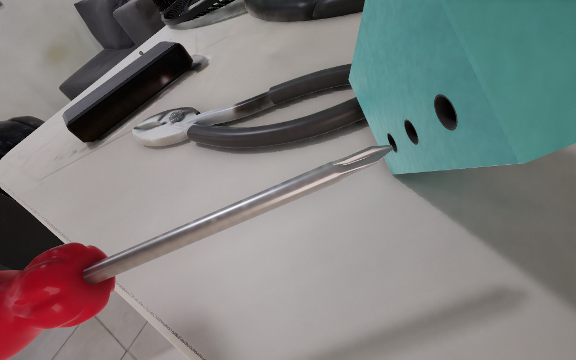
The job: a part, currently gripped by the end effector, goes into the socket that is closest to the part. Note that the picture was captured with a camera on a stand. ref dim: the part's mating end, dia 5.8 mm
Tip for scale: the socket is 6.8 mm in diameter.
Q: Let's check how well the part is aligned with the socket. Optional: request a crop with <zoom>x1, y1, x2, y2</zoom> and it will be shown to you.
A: <zoom>290, 20, 490, 220</zoom>
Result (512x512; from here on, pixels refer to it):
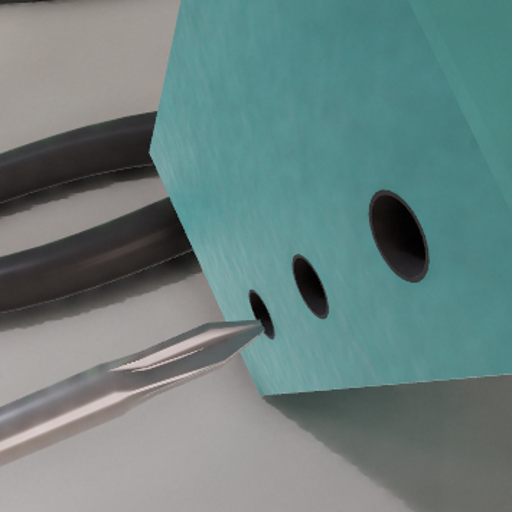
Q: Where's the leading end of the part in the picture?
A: [261, 326]
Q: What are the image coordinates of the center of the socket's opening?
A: [309, 286]
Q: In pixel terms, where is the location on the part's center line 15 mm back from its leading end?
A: [120, 385]
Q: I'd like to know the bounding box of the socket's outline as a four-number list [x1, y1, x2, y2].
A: [293, 257, 326, 315]
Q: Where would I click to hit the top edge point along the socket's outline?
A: [296, 258]
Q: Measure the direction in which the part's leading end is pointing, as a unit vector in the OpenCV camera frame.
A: [0.91, -0.39, -0.11]
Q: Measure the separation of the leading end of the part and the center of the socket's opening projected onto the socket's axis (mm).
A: 8.0
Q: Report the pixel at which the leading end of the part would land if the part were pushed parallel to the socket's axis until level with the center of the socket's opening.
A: [339, 292]
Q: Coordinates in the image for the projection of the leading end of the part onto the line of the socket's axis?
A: [239, 317]
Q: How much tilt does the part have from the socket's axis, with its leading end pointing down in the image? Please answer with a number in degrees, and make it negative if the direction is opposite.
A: 1
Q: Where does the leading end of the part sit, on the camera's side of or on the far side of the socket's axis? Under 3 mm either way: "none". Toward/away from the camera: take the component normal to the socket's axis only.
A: camera's side
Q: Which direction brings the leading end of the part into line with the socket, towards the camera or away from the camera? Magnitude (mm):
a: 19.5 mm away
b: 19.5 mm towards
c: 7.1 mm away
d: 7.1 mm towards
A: c
